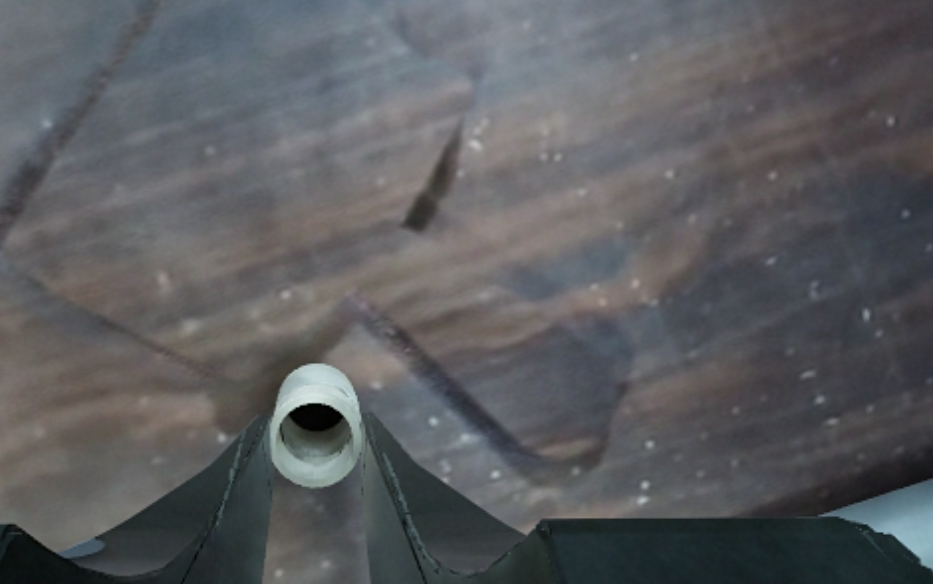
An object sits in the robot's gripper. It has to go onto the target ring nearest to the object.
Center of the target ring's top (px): (316,423)
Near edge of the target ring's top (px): (318,380)
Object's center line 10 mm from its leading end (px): (314,440)
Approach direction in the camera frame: [-0.02, -0.12, 0.99]
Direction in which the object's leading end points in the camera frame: [0.00, -0.04, 1.00]
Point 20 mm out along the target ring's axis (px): (315,457)
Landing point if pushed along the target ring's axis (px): (316,425)
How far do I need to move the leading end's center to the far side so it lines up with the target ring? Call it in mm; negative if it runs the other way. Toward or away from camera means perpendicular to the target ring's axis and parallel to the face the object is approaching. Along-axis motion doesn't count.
0
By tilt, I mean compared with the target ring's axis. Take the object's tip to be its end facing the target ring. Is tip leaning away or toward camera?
away
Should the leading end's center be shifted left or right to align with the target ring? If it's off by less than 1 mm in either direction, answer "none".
none
